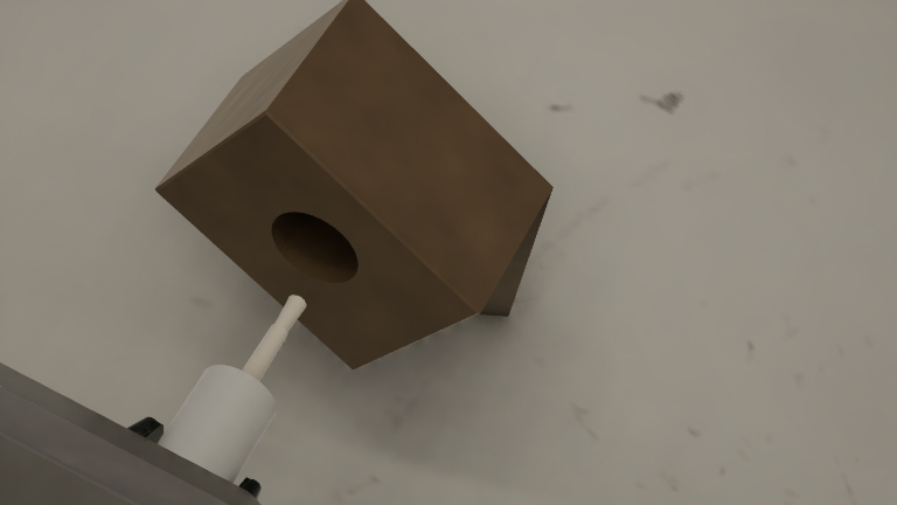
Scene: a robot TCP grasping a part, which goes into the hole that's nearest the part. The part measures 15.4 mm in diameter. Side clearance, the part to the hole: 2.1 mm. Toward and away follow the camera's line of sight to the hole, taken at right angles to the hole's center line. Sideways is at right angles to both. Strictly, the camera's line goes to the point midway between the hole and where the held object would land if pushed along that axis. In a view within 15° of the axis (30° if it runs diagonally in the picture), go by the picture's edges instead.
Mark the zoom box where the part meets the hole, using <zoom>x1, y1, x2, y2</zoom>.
<zoom>160, 160, 500, 500</zoom>
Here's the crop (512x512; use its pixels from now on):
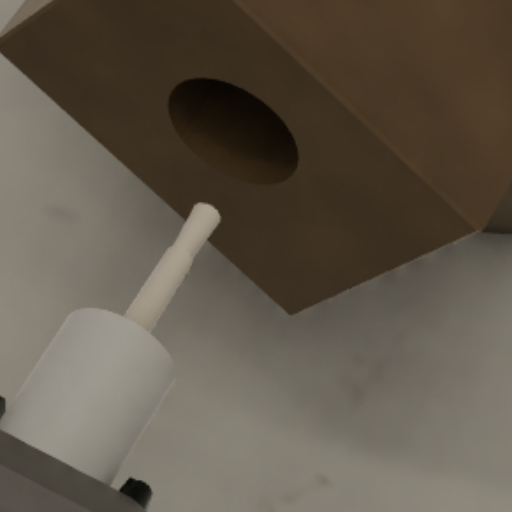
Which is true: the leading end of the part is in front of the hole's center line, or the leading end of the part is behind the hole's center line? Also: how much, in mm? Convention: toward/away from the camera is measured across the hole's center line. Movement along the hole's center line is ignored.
in front, 3.9 mm
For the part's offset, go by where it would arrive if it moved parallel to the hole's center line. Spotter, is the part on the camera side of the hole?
Yes
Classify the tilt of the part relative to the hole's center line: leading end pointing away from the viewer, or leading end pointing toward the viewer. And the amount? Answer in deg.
0 degrees
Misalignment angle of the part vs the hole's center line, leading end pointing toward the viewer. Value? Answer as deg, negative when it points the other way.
0
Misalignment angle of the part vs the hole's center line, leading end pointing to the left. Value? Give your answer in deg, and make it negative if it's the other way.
1
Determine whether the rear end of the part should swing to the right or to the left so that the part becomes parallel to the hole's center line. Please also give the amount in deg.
left, 1 degree
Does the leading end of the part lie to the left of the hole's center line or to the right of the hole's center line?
right
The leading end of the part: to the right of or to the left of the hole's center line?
right
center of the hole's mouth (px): [232, 132]
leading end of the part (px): [211, 207]
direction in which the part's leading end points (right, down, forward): [0.40, -0.70, 0.59]
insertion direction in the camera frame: [0.42, -0.69, 0.59]
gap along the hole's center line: 14.3 mm
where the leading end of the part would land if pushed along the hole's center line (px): [261, 131]
